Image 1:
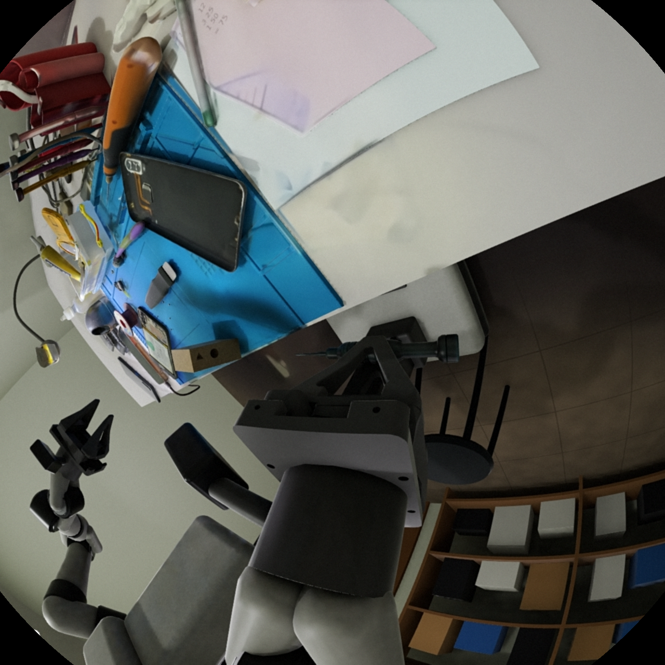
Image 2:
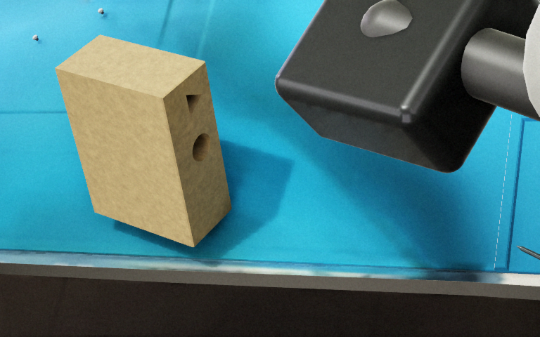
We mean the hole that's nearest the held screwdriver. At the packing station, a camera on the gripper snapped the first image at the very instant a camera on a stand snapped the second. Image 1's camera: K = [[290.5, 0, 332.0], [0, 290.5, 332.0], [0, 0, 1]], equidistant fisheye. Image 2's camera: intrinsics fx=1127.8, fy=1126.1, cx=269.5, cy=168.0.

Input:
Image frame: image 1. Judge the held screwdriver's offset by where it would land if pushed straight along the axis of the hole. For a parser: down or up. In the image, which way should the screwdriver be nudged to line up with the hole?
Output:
up

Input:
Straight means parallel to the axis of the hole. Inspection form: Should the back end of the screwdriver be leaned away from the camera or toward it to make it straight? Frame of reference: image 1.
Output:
The back end should be leaned 11° toward the camera.
